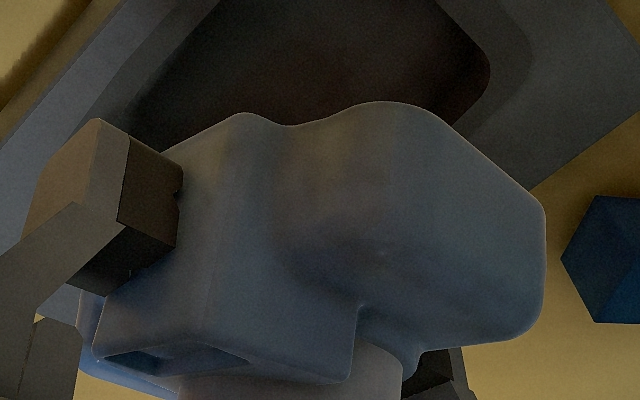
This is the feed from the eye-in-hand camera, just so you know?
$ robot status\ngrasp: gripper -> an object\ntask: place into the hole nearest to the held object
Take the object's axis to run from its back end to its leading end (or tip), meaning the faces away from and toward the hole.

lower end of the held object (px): (287, 207)
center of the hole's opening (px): (274, 142)
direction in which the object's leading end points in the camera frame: [0.14, -0.87, 0.47]
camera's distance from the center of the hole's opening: 14.9 cm
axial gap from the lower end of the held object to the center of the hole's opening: 2.19 cm
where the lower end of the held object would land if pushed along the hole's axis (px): (277, 140)
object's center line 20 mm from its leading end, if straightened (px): (298, 286)

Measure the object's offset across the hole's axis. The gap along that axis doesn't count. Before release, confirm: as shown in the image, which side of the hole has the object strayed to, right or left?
Right

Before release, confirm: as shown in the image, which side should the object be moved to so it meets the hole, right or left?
Left

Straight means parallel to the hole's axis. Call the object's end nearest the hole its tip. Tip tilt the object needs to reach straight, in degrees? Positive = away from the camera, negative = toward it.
+21°

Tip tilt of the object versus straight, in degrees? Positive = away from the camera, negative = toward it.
-21°

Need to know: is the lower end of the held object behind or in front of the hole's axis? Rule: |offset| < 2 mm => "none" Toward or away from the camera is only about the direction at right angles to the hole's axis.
none

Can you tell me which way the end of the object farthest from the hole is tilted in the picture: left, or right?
Left

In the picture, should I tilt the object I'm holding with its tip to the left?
Yes
